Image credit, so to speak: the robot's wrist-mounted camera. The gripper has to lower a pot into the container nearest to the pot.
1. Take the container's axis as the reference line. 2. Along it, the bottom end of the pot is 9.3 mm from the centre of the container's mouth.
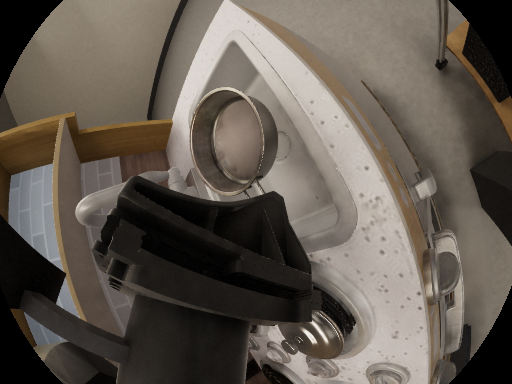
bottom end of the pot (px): (241, 140)
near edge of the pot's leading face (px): (278, 138)
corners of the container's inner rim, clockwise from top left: (231, 36), (344, 225), (241, 256), (189, 119)
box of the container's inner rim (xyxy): [189, 36, 344, 256]
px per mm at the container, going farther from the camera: 0.5
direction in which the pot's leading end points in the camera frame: [0.62, -0.24, 0.75]
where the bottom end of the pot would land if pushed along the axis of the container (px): (248, 140)

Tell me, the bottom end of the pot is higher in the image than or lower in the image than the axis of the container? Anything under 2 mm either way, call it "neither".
higher

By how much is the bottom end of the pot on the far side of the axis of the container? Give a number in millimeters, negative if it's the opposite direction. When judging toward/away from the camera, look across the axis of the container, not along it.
-27

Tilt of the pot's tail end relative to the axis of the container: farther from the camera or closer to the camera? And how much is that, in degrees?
10 deg closer

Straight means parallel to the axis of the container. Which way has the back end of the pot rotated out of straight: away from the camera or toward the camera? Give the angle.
Toward the camera, 10°
